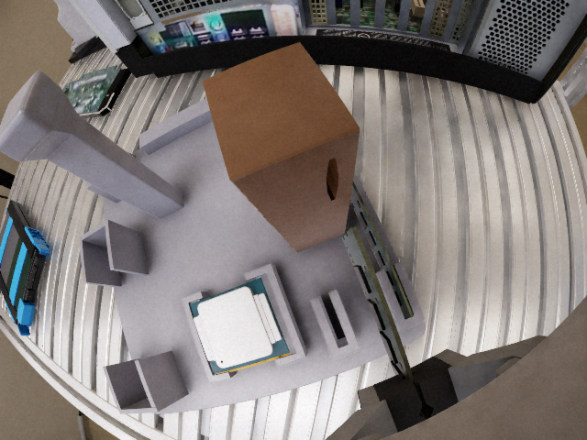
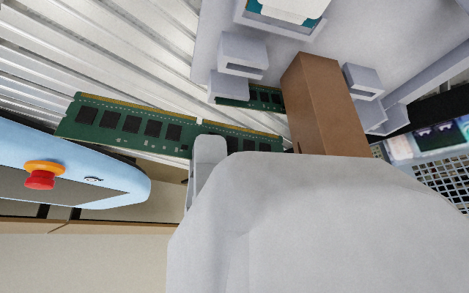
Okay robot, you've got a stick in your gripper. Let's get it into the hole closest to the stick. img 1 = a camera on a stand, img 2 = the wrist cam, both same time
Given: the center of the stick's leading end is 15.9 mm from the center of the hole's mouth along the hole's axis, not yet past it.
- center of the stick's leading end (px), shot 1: (347, 233)
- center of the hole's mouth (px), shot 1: (332, 183)
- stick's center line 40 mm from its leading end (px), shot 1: (393, 349)
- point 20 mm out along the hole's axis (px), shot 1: (359, 241)
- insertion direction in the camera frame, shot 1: [-0.35, -0.89, 0.30]
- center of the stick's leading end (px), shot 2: (283, 155)
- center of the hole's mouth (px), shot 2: (302, 161)
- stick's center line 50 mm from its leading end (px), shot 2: (213, 141)
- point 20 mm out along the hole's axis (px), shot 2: (277, 159)
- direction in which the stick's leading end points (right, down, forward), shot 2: [0.95, 0.19, 0.24]
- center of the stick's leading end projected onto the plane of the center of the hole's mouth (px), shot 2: (303, 156)
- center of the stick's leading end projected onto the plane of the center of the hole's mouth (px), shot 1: (326, 188)
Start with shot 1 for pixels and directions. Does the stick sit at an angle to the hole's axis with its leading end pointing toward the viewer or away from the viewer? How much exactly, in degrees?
toward, 7°
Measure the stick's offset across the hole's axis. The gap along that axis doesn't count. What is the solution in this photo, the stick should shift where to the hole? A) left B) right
B
